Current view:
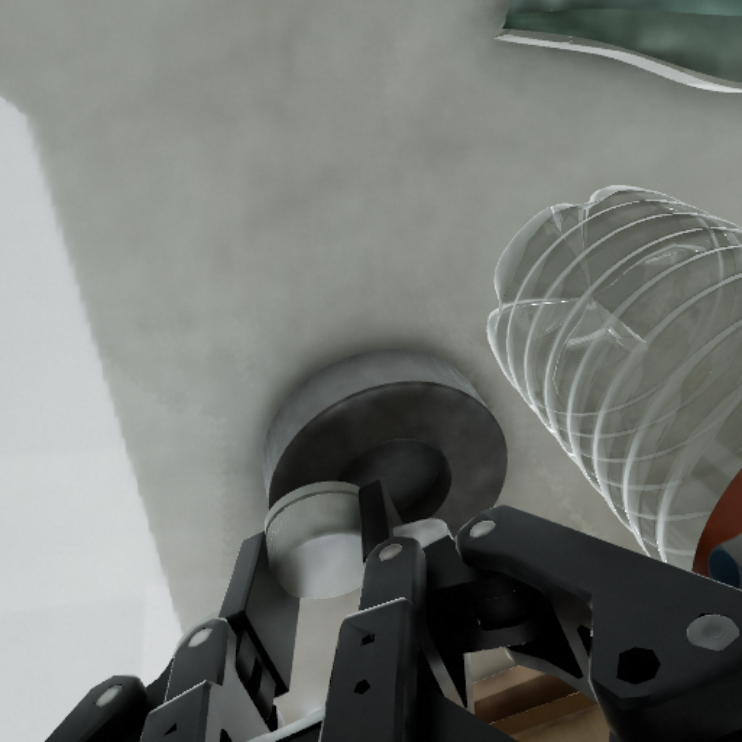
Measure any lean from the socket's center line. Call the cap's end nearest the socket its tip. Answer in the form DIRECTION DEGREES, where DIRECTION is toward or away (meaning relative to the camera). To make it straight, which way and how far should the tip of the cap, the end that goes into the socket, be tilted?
away 9
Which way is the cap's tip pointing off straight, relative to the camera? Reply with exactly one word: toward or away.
toward
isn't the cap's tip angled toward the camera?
yes
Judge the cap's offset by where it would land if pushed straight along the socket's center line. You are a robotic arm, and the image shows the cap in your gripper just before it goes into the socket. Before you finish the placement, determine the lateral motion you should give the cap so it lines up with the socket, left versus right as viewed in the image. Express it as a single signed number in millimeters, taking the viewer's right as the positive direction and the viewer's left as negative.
+22 mm
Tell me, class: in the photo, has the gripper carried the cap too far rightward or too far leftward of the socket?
It has carried it too far leftward.
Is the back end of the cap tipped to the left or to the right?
left
